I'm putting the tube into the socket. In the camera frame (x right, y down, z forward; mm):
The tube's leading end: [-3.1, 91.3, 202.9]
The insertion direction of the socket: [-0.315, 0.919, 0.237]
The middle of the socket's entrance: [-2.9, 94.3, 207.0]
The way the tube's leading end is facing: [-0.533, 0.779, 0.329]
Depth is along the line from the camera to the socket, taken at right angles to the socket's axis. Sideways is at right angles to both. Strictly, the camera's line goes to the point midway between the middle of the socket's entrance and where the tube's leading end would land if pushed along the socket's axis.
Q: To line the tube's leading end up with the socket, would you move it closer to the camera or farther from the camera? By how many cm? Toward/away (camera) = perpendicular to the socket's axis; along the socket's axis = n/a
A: 0.35 cm farther

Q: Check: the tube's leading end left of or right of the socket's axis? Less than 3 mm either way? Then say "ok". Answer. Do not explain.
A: ok

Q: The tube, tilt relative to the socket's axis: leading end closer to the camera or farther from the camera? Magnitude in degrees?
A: 4 deg farther

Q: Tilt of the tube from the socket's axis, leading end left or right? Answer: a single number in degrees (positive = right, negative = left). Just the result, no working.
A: -15
